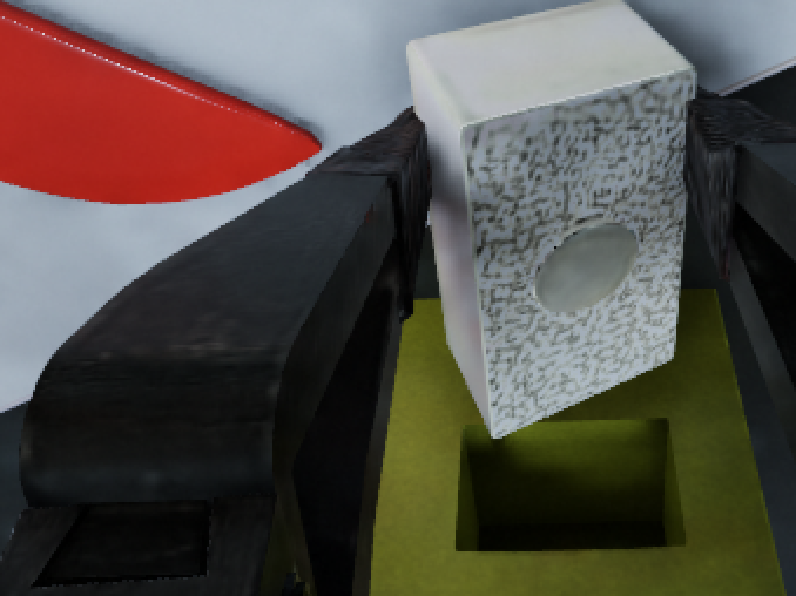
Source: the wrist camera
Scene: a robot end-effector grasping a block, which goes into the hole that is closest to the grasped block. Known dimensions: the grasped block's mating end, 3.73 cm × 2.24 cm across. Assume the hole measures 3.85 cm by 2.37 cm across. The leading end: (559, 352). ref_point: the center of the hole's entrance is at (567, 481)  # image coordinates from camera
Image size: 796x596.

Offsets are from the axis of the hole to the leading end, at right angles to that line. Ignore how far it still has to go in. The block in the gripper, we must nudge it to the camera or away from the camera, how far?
To the camera, 19.5 mm.
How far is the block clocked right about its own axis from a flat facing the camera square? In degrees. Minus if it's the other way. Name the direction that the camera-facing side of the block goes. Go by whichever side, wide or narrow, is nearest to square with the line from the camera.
23.9
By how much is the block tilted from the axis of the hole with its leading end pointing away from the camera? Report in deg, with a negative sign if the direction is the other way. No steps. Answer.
1.7
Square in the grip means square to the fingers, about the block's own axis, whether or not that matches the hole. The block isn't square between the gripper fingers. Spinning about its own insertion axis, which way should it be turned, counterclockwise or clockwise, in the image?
clockwise
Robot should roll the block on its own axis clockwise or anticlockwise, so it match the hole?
clockwise
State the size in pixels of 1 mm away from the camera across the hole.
5.4
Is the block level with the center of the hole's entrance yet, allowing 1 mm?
no
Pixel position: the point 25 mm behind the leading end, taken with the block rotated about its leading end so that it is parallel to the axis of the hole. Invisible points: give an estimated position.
(553, 259)
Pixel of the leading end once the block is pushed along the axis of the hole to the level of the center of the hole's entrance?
(561, 386)
